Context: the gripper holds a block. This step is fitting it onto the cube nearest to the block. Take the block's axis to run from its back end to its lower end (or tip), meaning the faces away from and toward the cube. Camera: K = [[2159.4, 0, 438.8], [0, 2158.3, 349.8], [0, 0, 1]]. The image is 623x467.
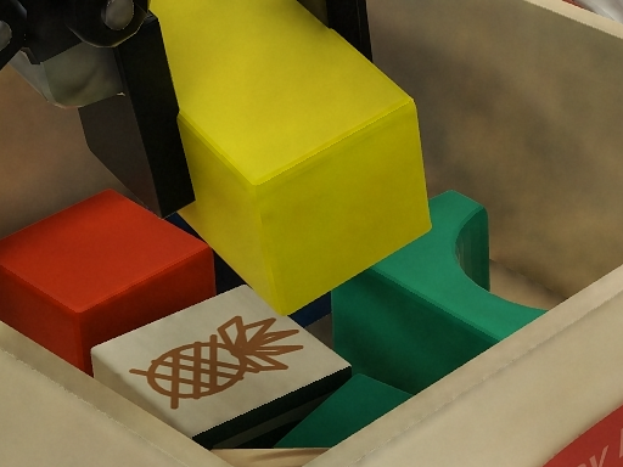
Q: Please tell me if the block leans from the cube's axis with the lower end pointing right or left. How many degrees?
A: 4 degrees right
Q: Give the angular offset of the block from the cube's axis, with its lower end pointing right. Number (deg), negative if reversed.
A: 4
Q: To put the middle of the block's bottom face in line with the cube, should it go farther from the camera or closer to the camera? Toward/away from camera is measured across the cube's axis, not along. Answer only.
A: closer
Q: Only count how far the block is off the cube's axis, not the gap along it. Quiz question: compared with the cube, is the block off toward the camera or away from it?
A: Away from it
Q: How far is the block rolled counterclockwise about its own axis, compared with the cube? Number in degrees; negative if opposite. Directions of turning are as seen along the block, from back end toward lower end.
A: 0
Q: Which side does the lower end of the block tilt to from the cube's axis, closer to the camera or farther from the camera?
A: farther
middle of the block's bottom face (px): (249, 168)
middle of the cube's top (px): (220, 355)
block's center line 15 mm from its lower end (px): (237, 99)
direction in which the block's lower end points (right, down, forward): [0.05, 0.65, 0.76]
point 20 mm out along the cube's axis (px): (211, 248)
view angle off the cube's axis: 55 degrees
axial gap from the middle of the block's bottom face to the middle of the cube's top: 24 mm
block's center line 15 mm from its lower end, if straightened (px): (243, 85)
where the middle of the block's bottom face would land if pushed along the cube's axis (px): (258, 293)
